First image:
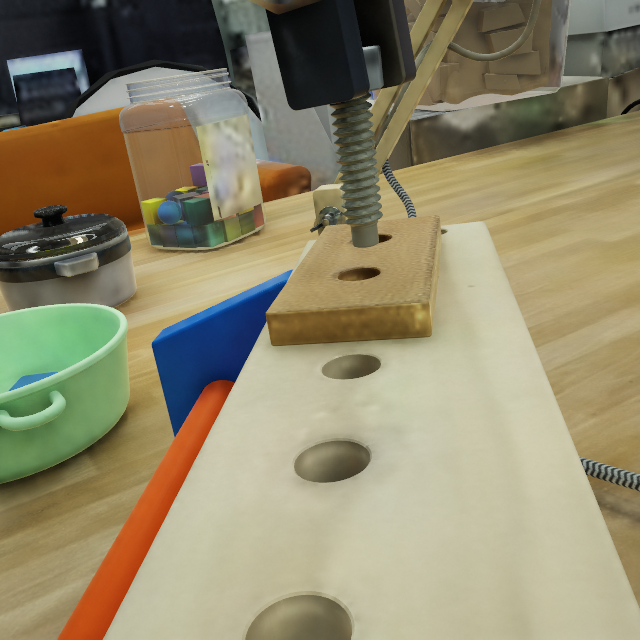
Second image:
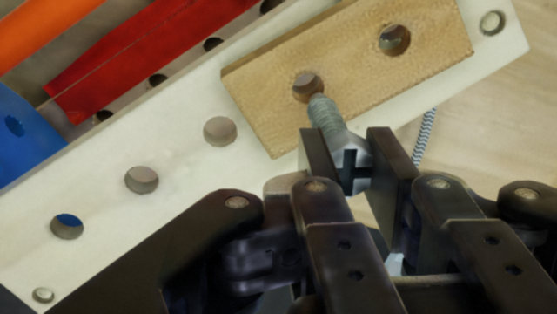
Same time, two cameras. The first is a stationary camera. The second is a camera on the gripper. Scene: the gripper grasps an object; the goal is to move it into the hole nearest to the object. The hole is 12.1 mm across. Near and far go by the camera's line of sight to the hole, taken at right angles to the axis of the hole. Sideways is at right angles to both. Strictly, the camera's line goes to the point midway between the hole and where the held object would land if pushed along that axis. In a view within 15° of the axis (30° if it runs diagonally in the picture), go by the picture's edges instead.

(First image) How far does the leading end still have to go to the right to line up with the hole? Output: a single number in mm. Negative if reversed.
-3.0
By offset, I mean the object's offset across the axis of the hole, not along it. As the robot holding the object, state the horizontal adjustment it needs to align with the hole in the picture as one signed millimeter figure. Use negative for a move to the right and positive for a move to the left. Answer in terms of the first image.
+3.0 mm
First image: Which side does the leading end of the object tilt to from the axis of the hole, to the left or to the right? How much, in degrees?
0.8° left
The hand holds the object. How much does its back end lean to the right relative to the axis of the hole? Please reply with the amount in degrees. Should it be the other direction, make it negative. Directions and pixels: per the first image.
+0.8
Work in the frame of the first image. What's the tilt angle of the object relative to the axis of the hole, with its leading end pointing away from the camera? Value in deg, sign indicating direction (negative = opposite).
+0.4
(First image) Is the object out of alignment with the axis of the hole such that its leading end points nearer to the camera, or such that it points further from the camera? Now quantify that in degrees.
0.4° further
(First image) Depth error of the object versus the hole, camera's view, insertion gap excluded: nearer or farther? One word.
farther
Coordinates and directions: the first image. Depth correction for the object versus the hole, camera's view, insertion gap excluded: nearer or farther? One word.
nearer
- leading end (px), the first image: [365, 244]
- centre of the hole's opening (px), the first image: [358, 273]
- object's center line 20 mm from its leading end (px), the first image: [358, 173]
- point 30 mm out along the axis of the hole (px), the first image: [345, 167]
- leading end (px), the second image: [318, 101]
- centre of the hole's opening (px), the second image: [308, 88]
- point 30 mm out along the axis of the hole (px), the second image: [322, 122]
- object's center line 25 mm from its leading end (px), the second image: [331, 132]
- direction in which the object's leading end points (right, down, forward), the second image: [-0.11, -0.50, 0.86]
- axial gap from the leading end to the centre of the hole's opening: 7.8 mm
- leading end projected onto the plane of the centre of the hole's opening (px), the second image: [314, 93]
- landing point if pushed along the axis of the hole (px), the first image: [369, 271]
